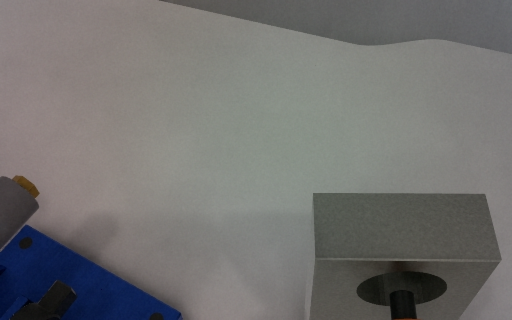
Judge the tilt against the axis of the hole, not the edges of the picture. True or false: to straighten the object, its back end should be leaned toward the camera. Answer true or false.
true

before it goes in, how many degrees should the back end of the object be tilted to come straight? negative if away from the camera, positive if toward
+2°
